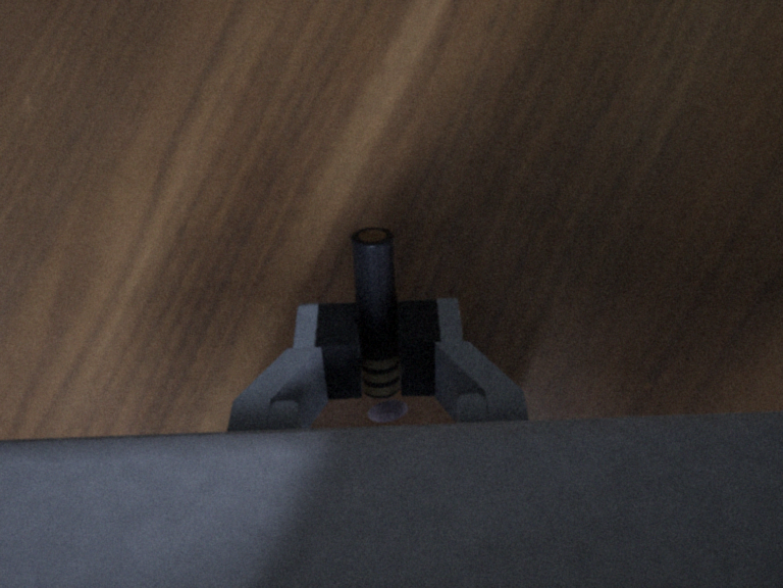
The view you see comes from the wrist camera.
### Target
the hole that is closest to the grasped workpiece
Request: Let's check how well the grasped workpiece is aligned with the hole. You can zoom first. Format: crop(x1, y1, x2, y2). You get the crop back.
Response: crop(260, 250, 500, 490)
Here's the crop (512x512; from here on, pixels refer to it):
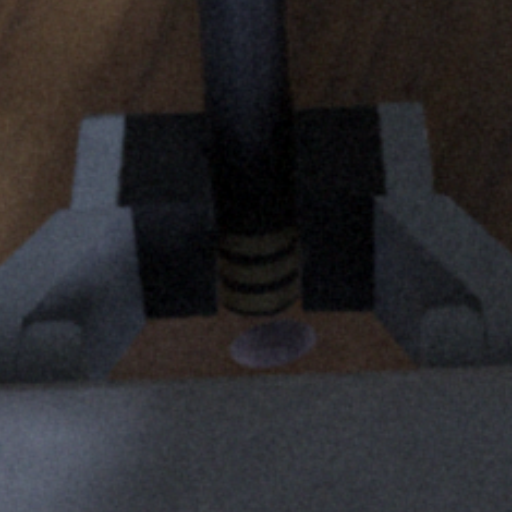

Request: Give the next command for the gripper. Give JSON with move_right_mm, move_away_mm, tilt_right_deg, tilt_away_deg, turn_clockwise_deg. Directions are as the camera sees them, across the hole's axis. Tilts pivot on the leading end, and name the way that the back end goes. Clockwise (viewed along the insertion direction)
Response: {"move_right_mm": 0.6, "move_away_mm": 3.9, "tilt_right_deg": -7, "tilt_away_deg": 8, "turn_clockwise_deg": 0}

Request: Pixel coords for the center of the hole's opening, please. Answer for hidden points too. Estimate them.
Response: (273, 343)

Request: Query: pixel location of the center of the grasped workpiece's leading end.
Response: (259, 299)

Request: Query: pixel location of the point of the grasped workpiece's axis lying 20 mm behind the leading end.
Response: (251, 160)

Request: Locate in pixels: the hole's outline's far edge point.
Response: (268, 321)

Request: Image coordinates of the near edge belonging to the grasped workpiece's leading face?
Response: (263, 325)

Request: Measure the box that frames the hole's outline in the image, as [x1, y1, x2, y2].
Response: [230, 320, 316, 367]

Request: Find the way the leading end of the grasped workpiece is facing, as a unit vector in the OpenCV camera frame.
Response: [0.04, 0.87, 0.50]

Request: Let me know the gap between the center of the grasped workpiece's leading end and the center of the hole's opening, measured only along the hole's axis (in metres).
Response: 0.0086

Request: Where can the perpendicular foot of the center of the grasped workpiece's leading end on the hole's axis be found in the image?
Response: (260, 283)

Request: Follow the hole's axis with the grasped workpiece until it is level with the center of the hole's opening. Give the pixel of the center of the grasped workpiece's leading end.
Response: (272, 359)

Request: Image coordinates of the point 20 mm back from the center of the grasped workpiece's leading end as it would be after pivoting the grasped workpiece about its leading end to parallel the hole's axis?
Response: (228, 152)

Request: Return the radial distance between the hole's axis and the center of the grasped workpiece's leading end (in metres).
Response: 0.0039
